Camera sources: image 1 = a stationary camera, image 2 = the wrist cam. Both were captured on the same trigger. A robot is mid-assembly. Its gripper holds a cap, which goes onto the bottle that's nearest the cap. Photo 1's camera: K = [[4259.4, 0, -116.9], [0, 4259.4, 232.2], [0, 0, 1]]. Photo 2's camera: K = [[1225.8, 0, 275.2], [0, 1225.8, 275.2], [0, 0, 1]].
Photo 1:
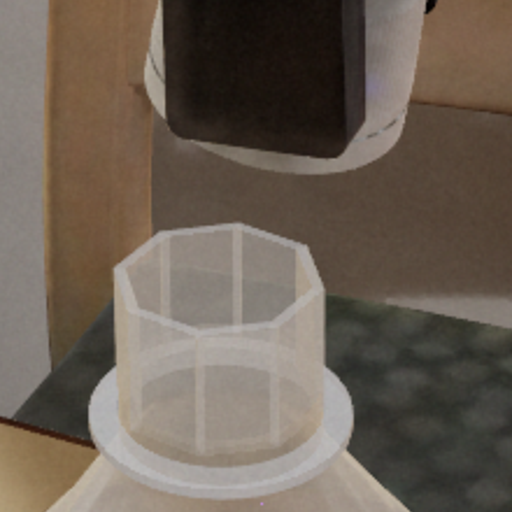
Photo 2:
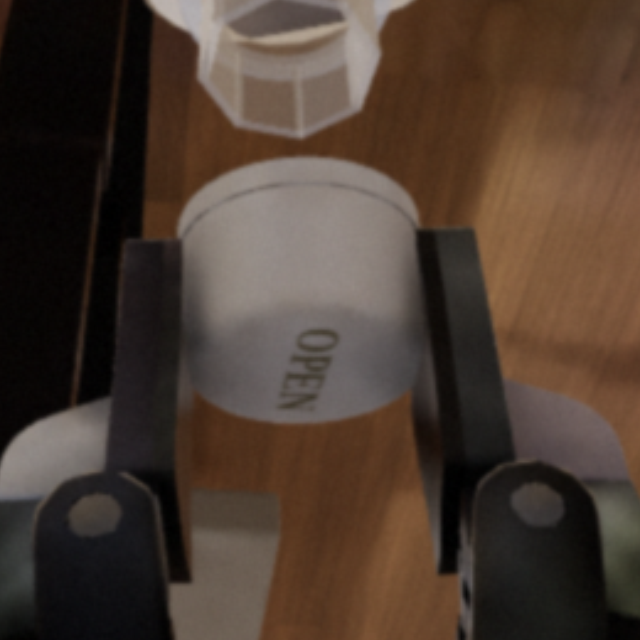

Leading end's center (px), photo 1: [273, 97]
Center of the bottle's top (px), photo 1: [218, 278]
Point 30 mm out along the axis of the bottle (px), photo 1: [215, 63]
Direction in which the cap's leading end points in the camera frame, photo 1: [-0.13, 0.81, 0.58]
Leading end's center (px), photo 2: [298, 230]
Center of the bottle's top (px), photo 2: [288, 67]
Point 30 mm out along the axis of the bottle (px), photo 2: [294, 209]
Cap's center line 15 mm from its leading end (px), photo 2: [303, 329]
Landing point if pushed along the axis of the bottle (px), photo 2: [292, 107]
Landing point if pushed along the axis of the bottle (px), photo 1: [274, 286]
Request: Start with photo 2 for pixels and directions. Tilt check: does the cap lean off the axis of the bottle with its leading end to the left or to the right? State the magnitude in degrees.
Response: 0 deg
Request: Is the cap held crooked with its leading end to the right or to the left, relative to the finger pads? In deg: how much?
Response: 0 deg
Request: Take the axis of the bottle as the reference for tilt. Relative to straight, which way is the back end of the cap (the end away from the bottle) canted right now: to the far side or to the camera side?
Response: Far side
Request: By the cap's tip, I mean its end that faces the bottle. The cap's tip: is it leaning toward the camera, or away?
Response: toward
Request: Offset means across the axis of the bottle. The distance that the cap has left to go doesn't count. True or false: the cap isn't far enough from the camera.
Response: False
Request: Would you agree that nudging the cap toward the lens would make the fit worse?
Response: No
